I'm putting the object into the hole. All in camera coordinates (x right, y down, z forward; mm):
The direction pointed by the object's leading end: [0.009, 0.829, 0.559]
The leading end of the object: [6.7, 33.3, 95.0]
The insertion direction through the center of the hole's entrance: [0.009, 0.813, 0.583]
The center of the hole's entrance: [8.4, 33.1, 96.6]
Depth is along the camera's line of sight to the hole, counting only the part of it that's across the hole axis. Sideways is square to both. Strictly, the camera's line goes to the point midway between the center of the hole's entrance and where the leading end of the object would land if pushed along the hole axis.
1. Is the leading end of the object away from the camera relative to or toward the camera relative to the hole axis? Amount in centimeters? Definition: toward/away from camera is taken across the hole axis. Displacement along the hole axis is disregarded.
Toward, 0.16 cm
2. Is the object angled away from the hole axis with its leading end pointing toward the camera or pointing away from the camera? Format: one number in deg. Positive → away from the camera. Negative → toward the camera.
-1.6
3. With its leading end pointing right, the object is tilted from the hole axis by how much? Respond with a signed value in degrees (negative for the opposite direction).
0.2
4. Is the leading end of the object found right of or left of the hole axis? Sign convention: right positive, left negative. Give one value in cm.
-0.16
